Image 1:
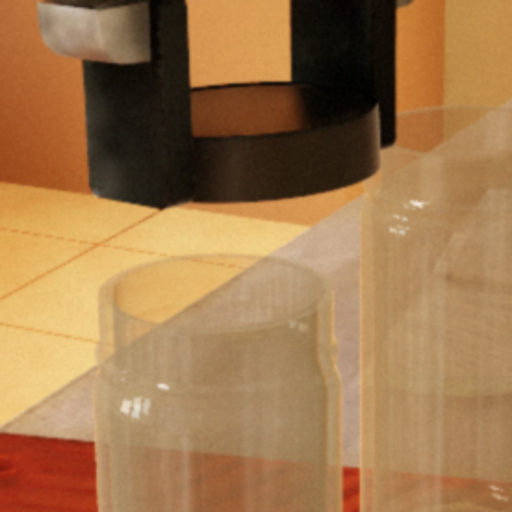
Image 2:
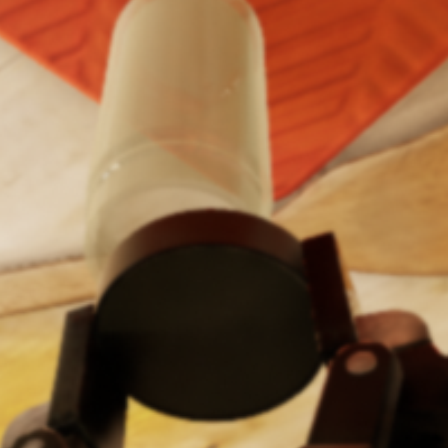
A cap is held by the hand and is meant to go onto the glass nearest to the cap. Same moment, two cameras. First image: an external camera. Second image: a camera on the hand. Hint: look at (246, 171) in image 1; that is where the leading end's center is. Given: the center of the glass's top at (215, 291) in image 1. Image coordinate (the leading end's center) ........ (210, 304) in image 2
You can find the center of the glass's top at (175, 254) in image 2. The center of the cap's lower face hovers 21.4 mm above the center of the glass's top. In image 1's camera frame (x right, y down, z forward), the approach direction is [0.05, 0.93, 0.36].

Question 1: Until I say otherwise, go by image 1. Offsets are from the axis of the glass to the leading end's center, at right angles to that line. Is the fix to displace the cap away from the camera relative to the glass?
No

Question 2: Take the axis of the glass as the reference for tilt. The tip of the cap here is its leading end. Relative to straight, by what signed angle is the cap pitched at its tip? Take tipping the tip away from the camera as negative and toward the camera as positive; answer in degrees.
+4.1°

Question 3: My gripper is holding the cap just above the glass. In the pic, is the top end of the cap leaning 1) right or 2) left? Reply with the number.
2

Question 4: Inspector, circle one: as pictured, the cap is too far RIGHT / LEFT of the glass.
Right

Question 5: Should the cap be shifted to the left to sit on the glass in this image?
Yes

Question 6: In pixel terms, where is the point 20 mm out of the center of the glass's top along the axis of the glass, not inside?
(212, 190)

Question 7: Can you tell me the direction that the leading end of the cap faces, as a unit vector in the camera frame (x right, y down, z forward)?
[0.08, 0.95, 0.29]

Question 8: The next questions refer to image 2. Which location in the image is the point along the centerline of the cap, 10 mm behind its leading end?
(209, 333)

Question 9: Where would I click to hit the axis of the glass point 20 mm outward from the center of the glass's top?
(172, 311)

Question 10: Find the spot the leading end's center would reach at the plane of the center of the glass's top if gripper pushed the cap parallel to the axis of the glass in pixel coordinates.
(211, 242)

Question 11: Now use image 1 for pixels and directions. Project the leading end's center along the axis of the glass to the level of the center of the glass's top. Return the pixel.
(248, 278)
